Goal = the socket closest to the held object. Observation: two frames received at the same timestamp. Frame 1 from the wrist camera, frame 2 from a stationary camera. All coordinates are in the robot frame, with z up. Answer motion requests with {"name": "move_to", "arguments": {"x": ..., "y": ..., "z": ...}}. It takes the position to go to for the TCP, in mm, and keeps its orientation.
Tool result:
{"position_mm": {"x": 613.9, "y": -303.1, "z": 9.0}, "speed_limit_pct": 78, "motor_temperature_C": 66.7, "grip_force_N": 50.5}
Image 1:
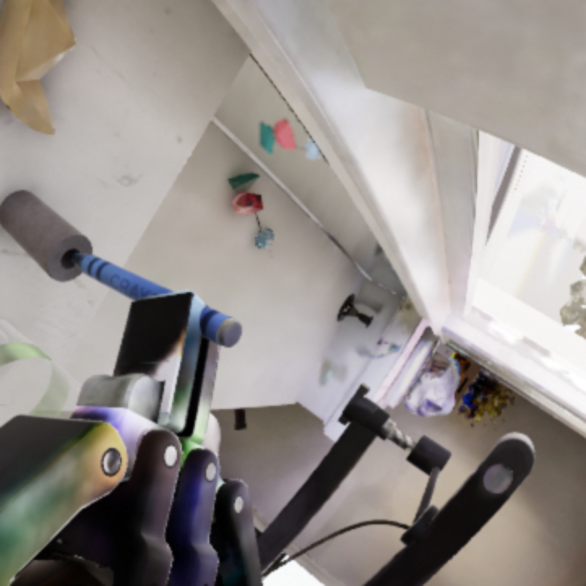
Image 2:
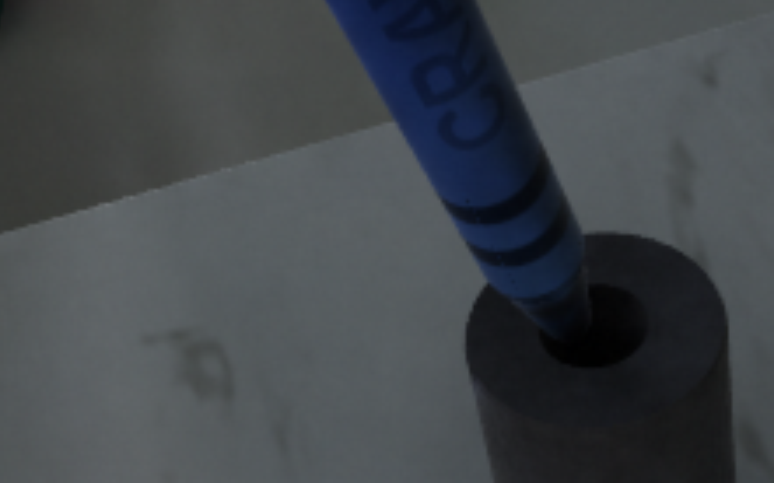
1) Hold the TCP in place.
{"name": "move_to", "arguments": {"x": 613.9, "y": -303.1, "z": 9.0}}
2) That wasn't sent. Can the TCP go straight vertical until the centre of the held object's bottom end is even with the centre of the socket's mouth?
{"name": "move_to", "arguments": {"x": 613.9, "y": -303.1, "z": 5.6}}
